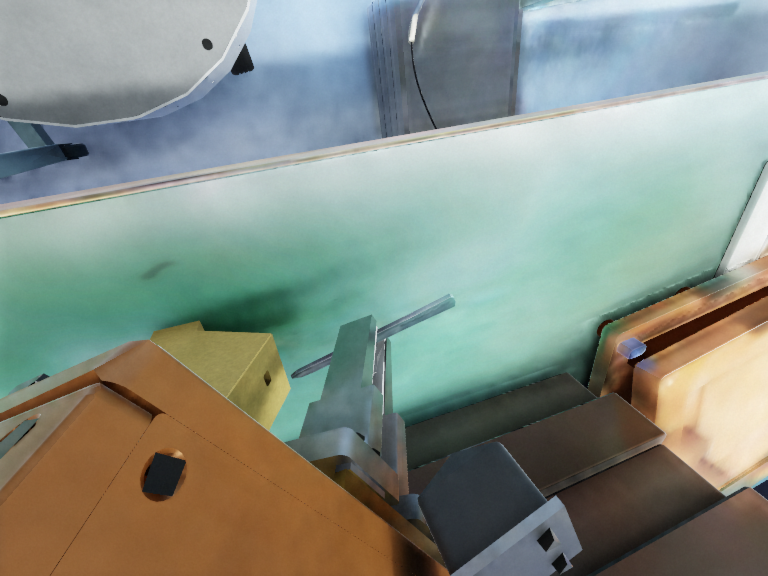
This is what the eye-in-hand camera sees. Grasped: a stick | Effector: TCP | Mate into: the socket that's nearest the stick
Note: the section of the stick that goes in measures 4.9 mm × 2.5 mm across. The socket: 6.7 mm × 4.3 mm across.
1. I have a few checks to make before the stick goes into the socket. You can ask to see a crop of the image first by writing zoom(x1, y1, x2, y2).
zoom(250, 330, 370, 450)
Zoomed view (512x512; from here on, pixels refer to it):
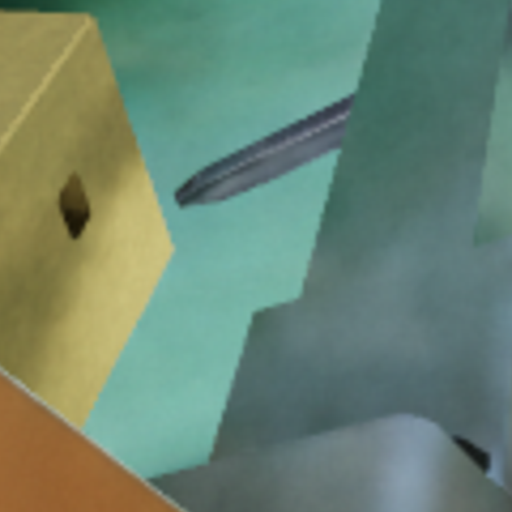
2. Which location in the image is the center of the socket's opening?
(74, 206)
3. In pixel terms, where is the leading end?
(179, 200)
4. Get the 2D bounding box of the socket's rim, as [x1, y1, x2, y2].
[55, 167, 92, 245]
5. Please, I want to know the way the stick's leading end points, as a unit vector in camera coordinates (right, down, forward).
[-0.89, 0.44, 0.12]
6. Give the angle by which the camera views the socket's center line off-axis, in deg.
61
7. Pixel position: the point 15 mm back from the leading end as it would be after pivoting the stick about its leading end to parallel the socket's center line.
(311, 208)
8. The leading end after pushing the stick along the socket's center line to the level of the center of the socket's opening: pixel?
(109, 195)
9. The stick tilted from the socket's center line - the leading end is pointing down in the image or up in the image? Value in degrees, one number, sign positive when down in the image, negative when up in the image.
26
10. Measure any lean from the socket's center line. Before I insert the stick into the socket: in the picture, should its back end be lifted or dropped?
Dropped
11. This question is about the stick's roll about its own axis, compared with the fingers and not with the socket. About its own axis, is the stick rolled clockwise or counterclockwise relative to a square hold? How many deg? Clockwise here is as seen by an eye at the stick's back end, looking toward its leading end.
Hard to tell from this view: somewhere between 16° clockwise and 25° counterclockwise. I'd look again from closer, or from another side.
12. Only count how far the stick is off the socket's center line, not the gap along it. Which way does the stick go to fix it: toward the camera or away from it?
Toward the camera, 7.0 mm.
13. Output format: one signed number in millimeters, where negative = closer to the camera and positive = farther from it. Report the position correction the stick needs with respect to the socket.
-7.0
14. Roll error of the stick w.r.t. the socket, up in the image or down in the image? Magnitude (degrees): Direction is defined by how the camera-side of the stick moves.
Hard to tell from this view: probably between 2° down and 43° down. A closer look or another angle would help.
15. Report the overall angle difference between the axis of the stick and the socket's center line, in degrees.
27
